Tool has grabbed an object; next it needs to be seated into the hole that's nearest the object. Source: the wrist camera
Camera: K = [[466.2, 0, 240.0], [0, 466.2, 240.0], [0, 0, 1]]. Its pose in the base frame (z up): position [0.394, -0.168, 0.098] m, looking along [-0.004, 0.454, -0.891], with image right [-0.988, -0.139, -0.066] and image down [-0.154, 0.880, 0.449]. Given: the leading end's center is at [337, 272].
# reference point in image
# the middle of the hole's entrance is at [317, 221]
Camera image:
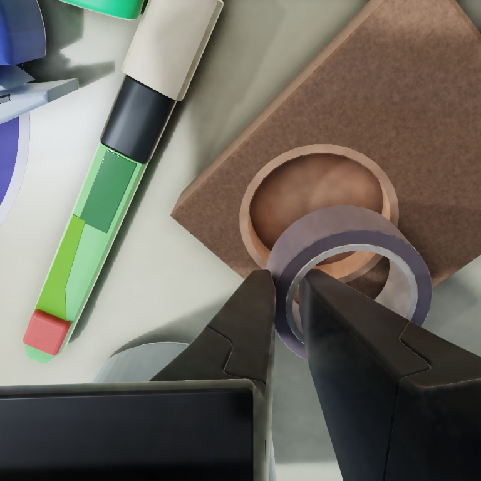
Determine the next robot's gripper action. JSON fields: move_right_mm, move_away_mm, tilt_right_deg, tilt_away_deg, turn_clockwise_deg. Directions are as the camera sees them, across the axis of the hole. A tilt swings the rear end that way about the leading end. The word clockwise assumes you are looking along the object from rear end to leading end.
{"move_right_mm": -2.1, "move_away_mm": -10.8, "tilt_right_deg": -6, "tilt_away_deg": 1, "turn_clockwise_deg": 0}

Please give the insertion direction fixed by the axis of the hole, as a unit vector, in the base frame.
[0.00, 0.00, -1.00]

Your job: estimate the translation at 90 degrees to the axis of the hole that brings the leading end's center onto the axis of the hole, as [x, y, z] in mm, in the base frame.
[6.2, -9.1, 0.0]

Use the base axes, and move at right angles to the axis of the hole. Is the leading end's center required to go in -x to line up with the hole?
No

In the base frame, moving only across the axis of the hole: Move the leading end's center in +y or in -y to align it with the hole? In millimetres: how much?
-y, 9.1 mm

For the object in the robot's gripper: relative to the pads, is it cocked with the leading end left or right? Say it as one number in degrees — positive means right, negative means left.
0

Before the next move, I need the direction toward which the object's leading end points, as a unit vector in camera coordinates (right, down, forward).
[-0.03, -0.41, 0.91]

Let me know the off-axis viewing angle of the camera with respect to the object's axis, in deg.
31°

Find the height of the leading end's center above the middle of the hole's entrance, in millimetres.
9.3 mm

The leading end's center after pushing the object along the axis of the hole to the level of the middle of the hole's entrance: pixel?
[333, 255]
